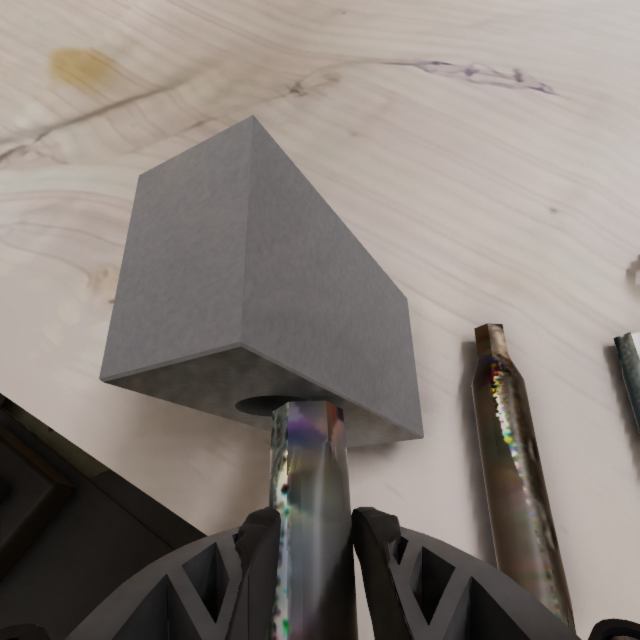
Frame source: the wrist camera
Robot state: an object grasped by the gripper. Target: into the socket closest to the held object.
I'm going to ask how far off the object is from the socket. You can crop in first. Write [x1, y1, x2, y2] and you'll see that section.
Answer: [110, 300, 450, 640]
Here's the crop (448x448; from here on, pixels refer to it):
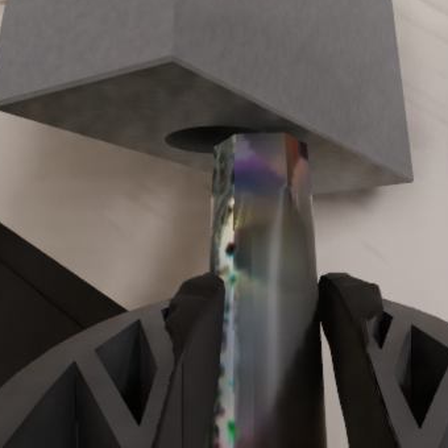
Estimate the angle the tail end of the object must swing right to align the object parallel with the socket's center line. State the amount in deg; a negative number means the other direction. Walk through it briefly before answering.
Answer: Leading end at [260, 145]
30 mm back along its center line: [264, 314]
If it were straight, that would be at [262, 314]
The difference has a component of 1.7 px right
At about 5.73 px/mm, that's 1.7 / 5.73 = 0.3 mm
Its tail end leans asin(0.3 / 30) = 1° that way, so its leading end points left
=> -1
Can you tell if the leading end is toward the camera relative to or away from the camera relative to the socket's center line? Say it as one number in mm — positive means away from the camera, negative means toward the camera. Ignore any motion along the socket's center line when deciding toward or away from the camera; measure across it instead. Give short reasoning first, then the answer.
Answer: Leading end at [260, 145], socket at [219, 140]
Gap along the axis ≈ 1.8 mm
Pushed straight in, it lands at [260, 136]
Its miss has a component of 4.1 px toward the camera
Scale that way ≈ 1.31 px/mm
Offset = 4.1 / 1.31 = 3.1 mm
=> -3.1
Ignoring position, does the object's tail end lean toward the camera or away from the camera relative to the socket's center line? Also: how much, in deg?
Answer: 2° toward
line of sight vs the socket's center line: 75°
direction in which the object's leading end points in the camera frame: [-0.04, -0.89, 0.46]
